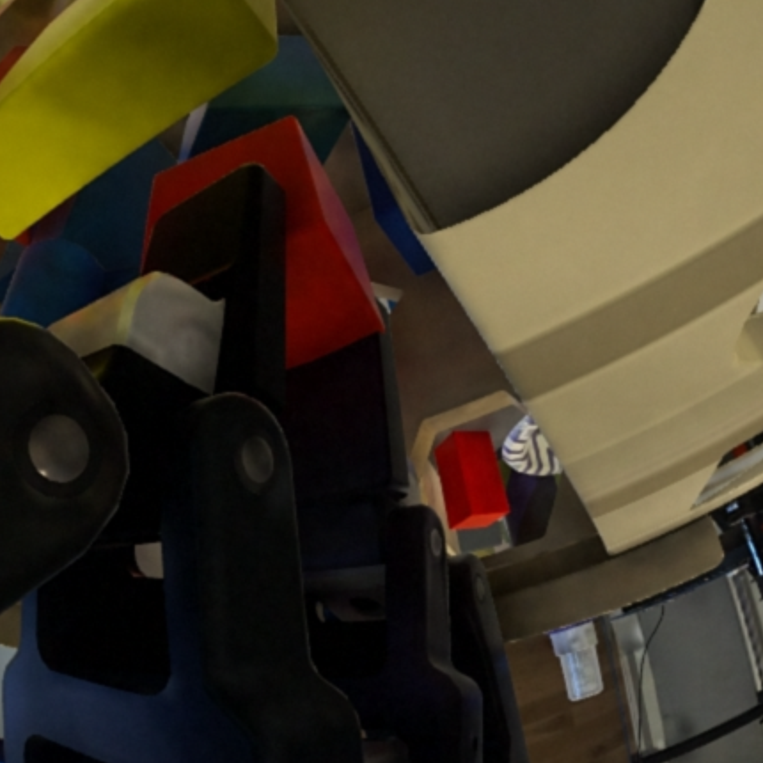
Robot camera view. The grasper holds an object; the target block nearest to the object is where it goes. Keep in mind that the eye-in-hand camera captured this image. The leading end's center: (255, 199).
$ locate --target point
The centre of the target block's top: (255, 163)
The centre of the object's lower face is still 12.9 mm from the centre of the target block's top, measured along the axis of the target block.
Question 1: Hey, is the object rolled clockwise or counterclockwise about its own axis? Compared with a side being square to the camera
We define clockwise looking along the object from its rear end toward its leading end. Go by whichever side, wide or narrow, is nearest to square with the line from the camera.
Counterclockwise
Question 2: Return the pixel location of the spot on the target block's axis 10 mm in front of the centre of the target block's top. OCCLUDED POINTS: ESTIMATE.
(255, 191)
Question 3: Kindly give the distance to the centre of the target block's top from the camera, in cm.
11.7 cm
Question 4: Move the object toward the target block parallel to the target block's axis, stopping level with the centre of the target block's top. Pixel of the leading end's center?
(255, 161)
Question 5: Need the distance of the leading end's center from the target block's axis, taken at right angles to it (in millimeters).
0.3 mm
